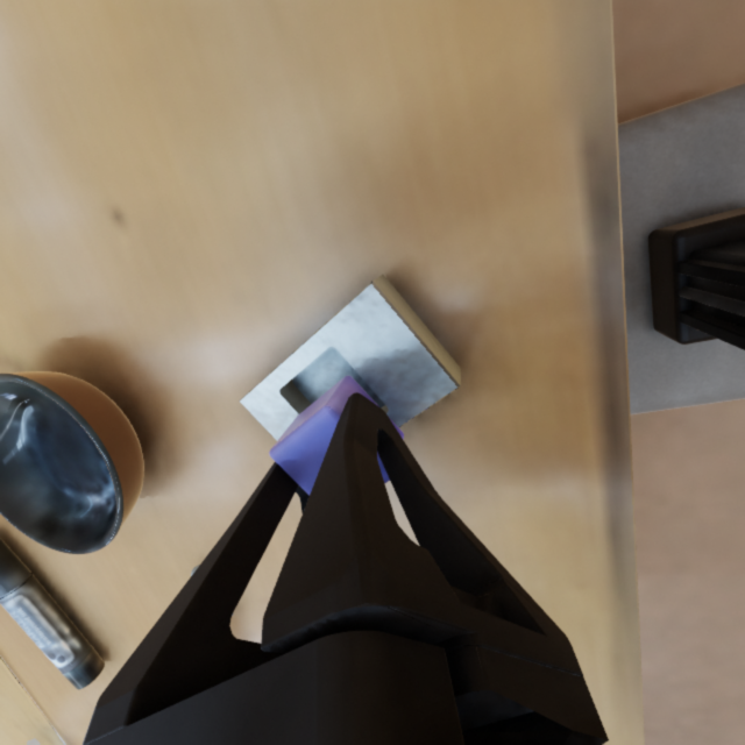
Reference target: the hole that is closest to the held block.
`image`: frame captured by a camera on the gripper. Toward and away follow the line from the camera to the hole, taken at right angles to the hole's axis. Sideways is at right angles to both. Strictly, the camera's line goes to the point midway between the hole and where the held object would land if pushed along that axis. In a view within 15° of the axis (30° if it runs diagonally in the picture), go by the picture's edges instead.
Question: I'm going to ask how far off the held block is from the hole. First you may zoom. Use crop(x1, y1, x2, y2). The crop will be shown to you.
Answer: crop(240, 270, 520, 550)
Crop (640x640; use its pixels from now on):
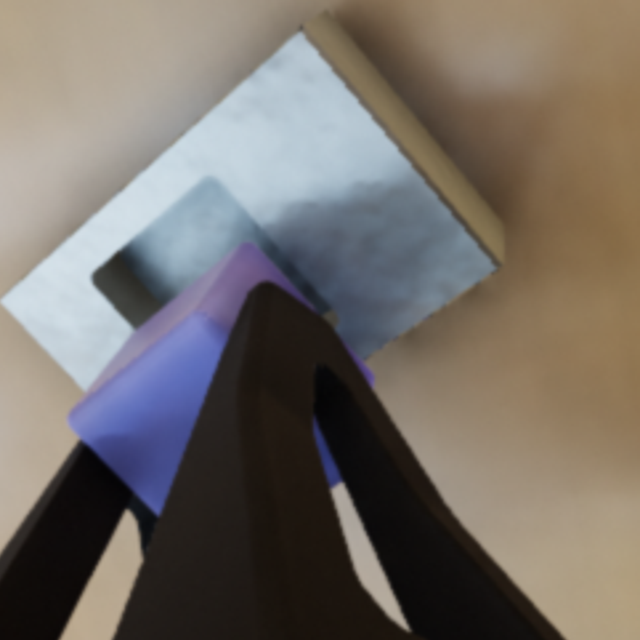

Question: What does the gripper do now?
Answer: Move the held block 10.1 mm to the left and 2.6 mm toward the viewer. Then push it straight in.

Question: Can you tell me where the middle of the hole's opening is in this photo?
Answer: (212, 299)

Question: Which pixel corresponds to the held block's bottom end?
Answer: (251, 355)

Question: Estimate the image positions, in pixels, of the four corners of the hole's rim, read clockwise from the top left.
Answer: (86, 277), (211, 170), (344, 322), (212, 415)

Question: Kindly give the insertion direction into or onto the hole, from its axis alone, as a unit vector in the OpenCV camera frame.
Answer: [0.20, -0.35, 0.91]

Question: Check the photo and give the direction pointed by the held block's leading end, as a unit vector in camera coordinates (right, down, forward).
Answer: [0.19, -0.35, 0.92]

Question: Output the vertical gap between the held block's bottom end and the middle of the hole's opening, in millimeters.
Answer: 3.7

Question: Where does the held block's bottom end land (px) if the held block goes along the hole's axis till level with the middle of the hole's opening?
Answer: (257, 344)

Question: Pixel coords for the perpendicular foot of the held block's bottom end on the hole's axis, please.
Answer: (205, 309)

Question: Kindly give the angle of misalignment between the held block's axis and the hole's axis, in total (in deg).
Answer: 1.0
